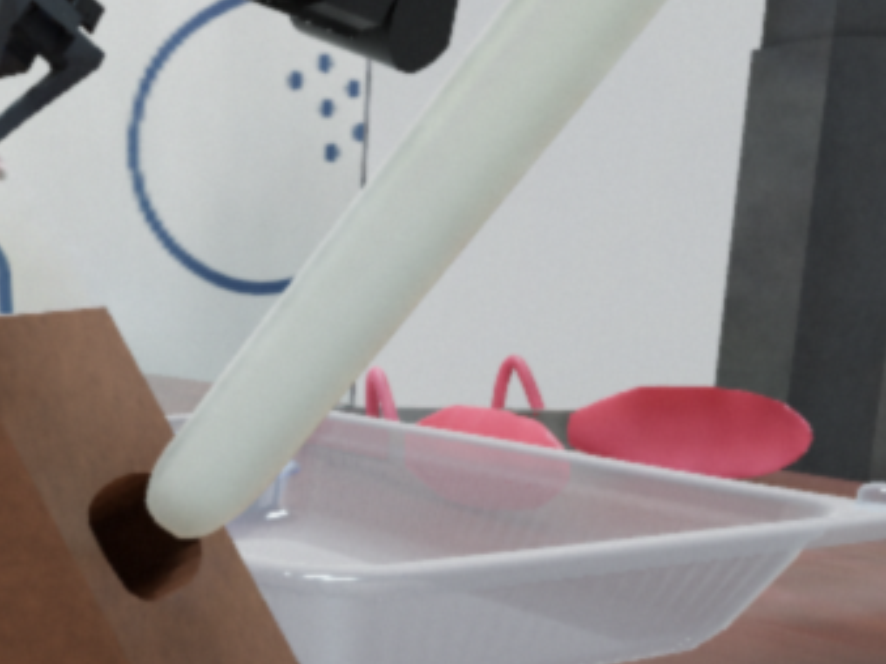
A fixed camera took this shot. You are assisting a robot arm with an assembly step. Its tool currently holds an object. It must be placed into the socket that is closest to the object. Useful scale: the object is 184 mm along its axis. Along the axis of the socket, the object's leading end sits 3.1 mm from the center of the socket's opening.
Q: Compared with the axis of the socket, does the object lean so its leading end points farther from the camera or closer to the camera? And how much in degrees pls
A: farther, 2°
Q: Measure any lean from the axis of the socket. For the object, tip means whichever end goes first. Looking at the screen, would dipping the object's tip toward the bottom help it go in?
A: No
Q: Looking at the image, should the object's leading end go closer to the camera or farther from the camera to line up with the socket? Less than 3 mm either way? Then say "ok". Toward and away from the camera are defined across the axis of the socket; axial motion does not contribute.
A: ok
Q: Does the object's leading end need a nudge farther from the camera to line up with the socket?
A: yes
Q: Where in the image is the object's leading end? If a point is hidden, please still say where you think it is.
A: (172, 524)
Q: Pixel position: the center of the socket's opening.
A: (149, 534)
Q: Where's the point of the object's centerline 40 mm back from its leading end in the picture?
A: (494, 109)
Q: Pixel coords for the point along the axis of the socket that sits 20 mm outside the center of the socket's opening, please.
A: (354, 425)
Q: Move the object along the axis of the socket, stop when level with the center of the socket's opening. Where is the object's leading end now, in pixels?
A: (142, 540)
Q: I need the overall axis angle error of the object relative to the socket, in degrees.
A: 23°
